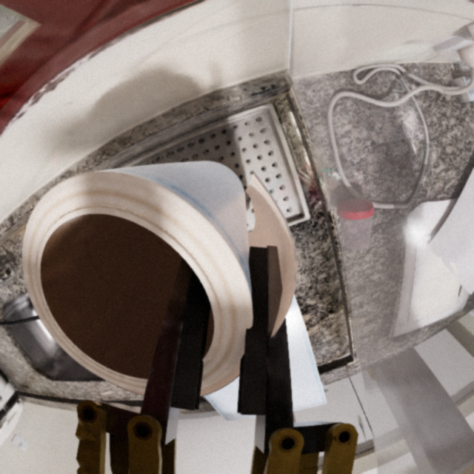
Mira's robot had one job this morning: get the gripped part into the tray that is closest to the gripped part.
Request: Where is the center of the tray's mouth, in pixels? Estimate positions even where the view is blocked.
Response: [172, 204]
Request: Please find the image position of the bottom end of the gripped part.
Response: [206, 201]
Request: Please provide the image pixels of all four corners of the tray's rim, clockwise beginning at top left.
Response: [68, 198], [267, 107], [304, 217], [108, 284]
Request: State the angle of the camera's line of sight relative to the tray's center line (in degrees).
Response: 18
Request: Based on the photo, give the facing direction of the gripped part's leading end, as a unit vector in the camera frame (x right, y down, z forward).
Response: [0.02, -0.30, 0.95]
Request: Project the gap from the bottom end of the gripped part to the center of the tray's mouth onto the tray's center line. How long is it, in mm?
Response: Hard to tell from this far: roughly 7 to 43 mm. A closer look would help.
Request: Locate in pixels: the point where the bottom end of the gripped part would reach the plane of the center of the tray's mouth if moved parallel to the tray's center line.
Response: [208, 199]
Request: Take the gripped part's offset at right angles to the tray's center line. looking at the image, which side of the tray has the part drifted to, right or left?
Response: right
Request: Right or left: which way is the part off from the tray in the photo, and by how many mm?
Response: Right, 52.1 mm
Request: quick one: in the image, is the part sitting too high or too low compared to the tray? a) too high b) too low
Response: a
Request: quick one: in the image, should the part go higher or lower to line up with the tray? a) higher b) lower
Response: b
